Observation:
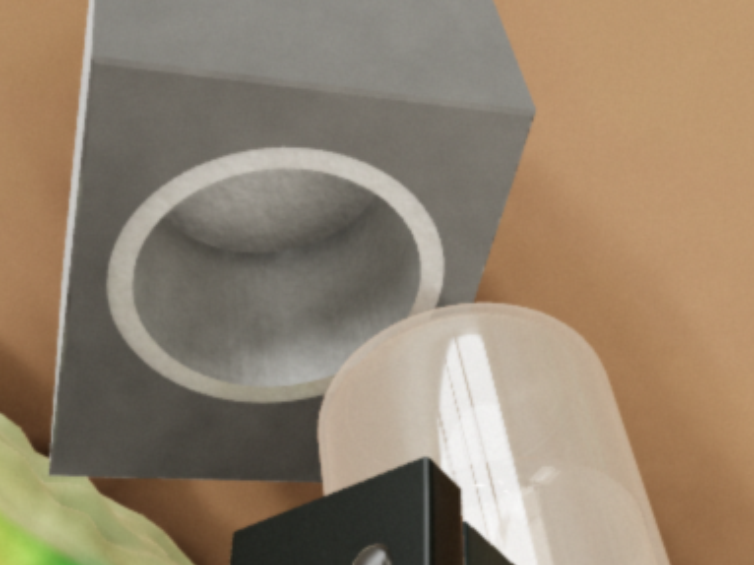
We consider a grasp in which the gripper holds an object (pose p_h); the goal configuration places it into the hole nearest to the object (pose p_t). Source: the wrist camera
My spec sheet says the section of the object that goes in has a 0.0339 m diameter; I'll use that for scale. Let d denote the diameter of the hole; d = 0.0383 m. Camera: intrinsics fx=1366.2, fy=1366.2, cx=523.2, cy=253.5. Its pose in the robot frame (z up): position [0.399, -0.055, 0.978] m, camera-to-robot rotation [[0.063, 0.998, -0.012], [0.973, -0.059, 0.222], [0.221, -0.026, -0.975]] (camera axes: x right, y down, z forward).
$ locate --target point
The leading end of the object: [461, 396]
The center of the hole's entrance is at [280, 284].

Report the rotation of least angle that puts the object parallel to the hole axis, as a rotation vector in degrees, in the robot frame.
[-1, -1, 1]
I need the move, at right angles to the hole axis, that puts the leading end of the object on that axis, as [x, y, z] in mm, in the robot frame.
[6.0, -18.6, -5.1]
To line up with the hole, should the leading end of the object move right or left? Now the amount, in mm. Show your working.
Leading end at [461, 396], hole at [280, 284]
Gap along the axis ≈ 31.4 mm
Pushed straight in, it lands at [420, 230]
Its miss has a component of 147.3 px right
Scale that way ≈ 7.51 px/mm
Offset = 147.3 / 7.51 = 19.6 mm
=> Left, 19.6 mm
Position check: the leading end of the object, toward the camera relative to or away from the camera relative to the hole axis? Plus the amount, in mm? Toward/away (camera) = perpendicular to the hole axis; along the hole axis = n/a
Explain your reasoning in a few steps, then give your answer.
Leading end at [461, 396], hole at [280, 284]
Gap along the axis ≈ 31.4 mm
Pushed straight in, it lands at [420, 230]
Its miss has a component of 28.4 px toward the camera
Scale that way ≈ 5.72 px/mm
Offset = 28.4 / 5.72 = 5.0 mm
=> Toward, 5.0 mm
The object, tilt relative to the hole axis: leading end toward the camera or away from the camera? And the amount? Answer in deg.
Toward, 1°
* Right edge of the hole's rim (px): [420, 259]
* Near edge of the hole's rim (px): [254, 170]
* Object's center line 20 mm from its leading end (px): [491, 532]
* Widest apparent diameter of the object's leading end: 274 px
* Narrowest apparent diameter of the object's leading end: 187 px
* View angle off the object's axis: 47°
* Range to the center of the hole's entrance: 18.7 cm
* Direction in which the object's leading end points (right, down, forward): [-0.19, -0.64, 0.74]
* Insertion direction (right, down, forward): [-0.21, -0.63, 0.75]
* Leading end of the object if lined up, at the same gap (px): [300, 457]
